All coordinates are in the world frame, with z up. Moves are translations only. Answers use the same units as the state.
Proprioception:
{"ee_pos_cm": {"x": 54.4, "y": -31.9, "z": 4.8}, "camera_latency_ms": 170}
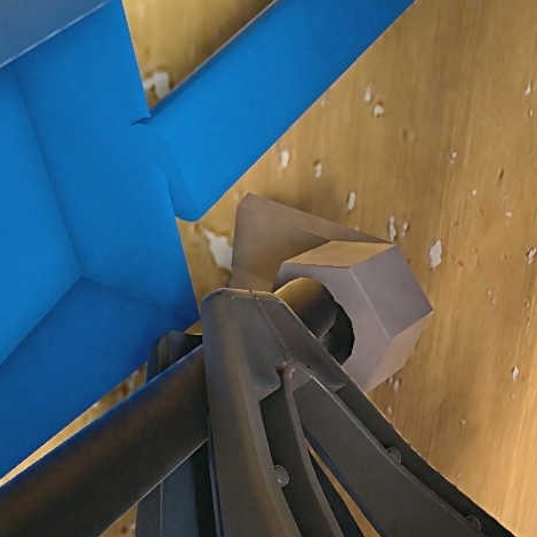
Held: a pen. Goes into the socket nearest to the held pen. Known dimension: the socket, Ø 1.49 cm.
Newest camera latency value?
170 ms
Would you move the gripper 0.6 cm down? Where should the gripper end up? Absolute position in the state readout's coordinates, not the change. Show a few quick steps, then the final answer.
Now at {"x": 54.4, "y": -31.9, "z": 4.8}
Move by {"x": 0.0, "y": 0.0, "z": -0.6}
x: 54.4 + 0.0 = 54.4
y: -31.9 + 0.0 = -31.9
z: 4.8 - 0.6 = 4.2
So: {"x": 54.4, "y": -31.9, "z": 4.2}
